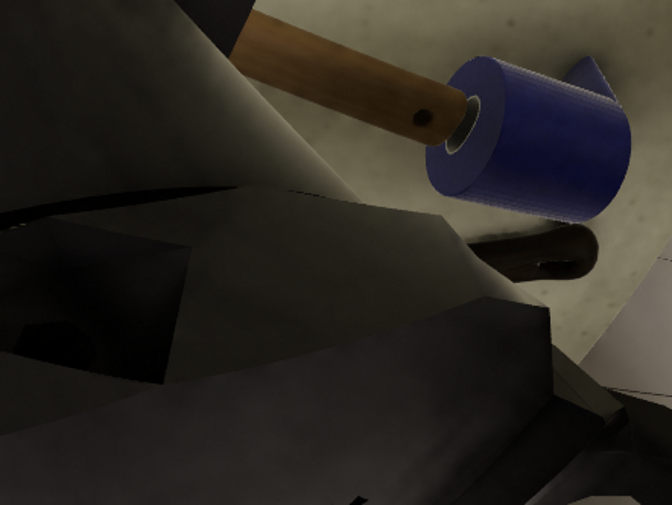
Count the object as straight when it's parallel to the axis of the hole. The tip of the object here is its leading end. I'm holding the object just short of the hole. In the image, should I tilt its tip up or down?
Up
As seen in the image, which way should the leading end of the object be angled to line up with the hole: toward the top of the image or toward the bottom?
top
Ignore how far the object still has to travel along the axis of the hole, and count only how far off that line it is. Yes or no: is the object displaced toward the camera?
Yes
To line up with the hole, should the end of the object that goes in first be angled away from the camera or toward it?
toward
